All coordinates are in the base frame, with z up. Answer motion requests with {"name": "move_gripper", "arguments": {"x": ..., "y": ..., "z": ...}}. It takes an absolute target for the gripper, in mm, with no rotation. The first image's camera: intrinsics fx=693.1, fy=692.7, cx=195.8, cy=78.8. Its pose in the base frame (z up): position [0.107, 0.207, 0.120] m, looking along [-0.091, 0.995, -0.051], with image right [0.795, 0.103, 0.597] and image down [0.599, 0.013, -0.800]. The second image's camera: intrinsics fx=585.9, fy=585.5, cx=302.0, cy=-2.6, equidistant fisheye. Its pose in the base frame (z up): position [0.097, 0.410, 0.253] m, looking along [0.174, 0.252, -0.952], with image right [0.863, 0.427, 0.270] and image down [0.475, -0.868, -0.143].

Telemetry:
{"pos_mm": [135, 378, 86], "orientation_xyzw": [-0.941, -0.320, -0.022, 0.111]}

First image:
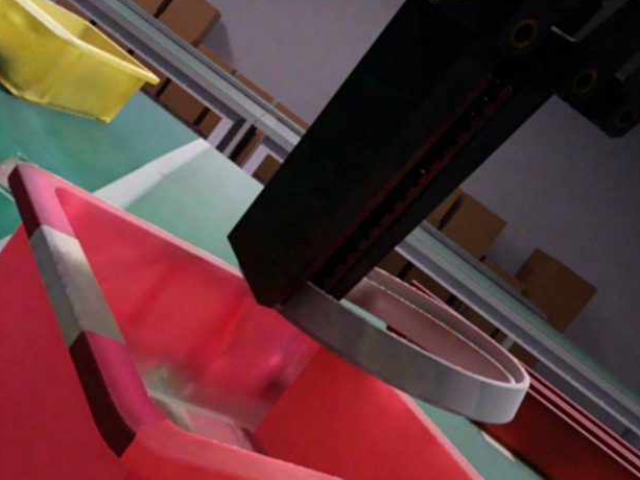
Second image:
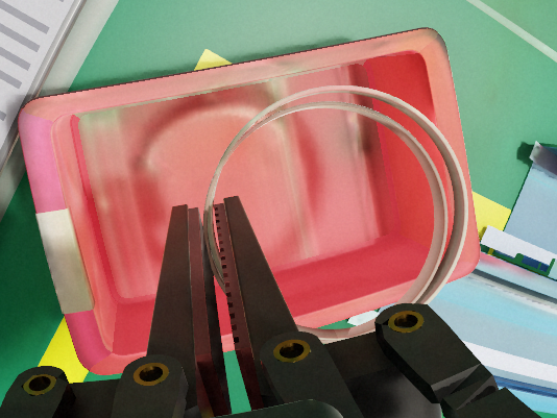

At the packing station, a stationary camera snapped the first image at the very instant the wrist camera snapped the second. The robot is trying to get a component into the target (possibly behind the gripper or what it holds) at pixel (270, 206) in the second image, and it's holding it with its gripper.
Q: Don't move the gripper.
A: {"name": "move_gripper", "arguments": {"x": 135, "y": 378, "z": 86}}
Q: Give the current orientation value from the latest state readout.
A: [-0.941, -0.320, -0.022, 0.111]
